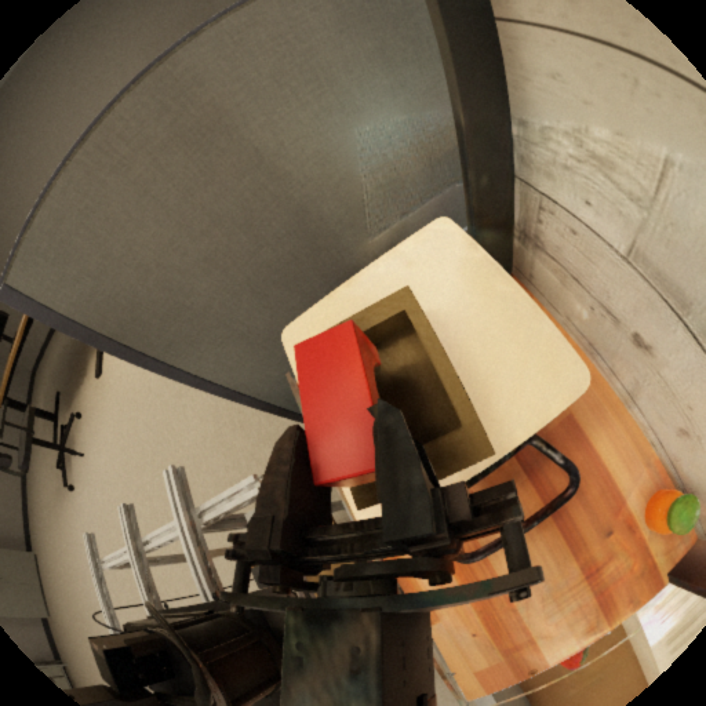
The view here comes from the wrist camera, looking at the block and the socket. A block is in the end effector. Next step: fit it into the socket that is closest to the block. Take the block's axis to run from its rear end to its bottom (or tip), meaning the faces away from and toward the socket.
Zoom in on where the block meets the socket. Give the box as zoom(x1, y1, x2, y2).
zoom(250, 230, 590, 570)
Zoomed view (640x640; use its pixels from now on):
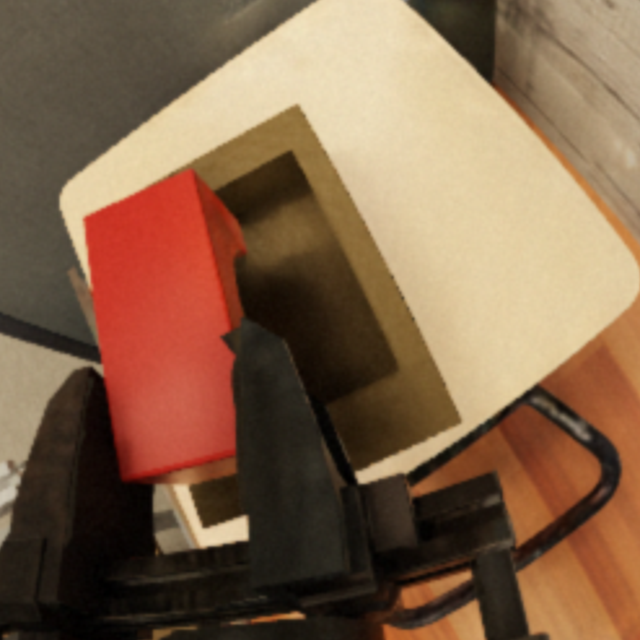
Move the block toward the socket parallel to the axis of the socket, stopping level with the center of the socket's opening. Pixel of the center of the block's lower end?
(220, 352)
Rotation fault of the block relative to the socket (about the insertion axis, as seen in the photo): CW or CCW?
CW
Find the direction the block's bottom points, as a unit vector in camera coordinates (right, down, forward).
[0.41, 0.39, 0.83]
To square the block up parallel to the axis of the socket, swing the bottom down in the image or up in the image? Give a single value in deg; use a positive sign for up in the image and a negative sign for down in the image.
3
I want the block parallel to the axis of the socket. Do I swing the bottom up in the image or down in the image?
up
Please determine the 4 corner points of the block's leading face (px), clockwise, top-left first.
(143, 261), (239, 222), (302, 455), (186, 486)
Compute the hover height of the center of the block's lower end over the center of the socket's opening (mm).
3.9
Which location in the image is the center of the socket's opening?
(284, 279)
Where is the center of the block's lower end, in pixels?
(215, 349)
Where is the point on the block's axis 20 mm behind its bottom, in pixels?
(179, 330)
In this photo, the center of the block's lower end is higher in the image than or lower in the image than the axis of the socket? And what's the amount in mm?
16.7 mm lower
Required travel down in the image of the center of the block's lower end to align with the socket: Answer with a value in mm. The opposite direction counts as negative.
-16.7
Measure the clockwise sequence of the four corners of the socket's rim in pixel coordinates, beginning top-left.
(186, 205), (291, 149), (400, 369), (272, 428)
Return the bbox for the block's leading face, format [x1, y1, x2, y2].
[143, 222, 302, 486]
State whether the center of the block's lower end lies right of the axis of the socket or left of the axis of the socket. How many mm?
17.0 mm left
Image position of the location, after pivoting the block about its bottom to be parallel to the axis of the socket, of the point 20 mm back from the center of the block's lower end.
(180, 334)
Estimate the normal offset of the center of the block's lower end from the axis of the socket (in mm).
23.8
